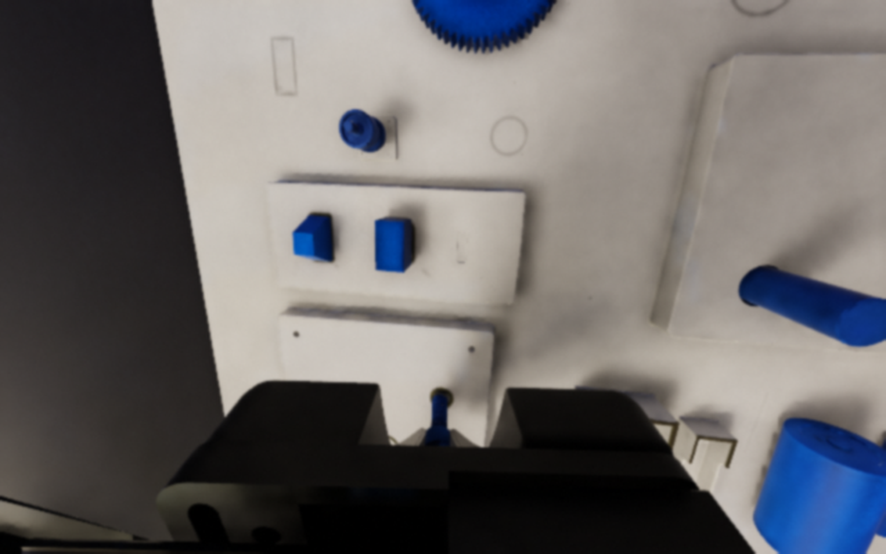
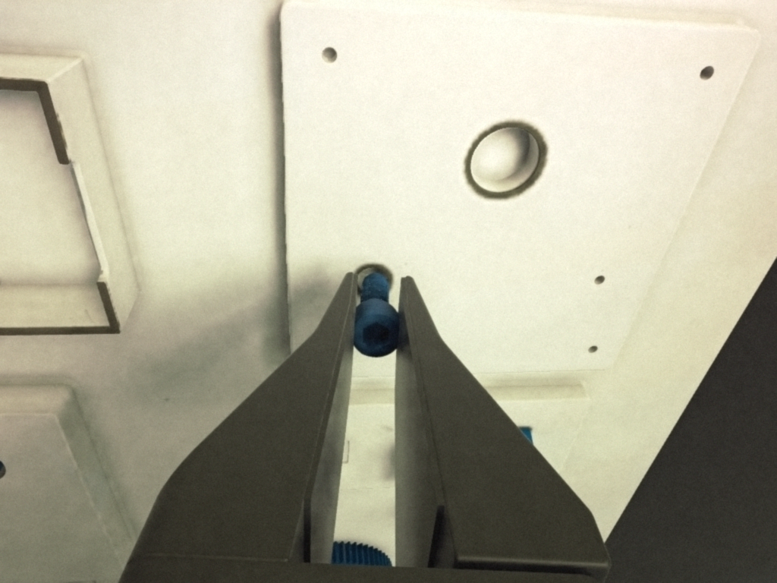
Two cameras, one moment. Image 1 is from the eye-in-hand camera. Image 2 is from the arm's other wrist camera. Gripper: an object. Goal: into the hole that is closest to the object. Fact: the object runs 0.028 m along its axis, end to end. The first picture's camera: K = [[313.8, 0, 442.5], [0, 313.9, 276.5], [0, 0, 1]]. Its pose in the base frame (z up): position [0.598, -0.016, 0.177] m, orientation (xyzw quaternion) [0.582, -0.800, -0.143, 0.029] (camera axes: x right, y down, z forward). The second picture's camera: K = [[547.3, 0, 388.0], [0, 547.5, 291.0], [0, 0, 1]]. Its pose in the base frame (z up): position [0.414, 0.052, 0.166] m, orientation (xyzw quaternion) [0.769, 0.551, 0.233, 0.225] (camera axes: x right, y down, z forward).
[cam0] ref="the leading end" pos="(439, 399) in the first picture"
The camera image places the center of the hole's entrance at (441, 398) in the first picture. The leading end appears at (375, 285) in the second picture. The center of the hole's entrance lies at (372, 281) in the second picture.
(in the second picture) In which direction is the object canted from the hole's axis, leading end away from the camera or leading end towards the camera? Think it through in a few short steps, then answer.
Leading end at (375, 285)
20 mm back along its center line: (375, 320)
If it were straight, that would be at (382, 331)
The difference has a component of 10.9 px towards the camera
At about 2.94 px/mm, that's 10.9 / 2.94 = 3.7 mm
Its rear end leans asin(3.7 / 20) = 11° that way, so its leading end points away from the camera
Answer: away
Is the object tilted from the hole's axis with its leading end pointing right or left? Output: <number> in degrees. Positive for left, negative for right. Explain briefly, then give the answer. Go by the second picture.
Leading end at (375, 285)
20 mm back along its center line: (375, 320)
If it were straight, that would be at (382, 331)
The difference has a component of 5.1 px left
At about 3.9 px/mm, that's 5.1 / 3.9 = 1.3 mm
Its rear end leans asin(1.3 / 20) = 4° that way, so its leading end points right
Answer: -4
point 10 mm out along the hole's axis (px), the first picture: (439, 411)
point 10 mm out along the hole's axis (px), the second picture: (375, 302)
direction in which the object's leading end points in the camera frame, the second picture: [-0.02, -0.46, 0.89]
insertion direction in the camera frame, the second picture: [-0.11, -0.60, 0.79]
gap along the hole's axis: 1.6 mm
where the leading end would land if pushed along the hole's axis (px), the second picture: (374, 282)
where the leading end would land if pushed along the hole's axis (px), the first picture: (440, 397)
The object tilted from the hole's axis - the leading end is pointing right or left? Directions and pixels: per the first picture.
left
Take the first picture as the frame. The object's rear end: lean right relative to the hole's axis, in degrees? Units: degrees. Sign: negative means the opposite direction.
+7
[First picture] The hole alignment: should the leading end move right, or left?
right
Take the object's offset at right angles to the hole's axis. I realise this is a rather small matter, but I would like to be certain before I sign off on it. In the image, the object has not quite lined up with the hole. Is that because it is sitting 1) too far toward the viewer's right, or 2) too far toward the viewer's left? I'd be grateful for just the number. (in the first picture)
2
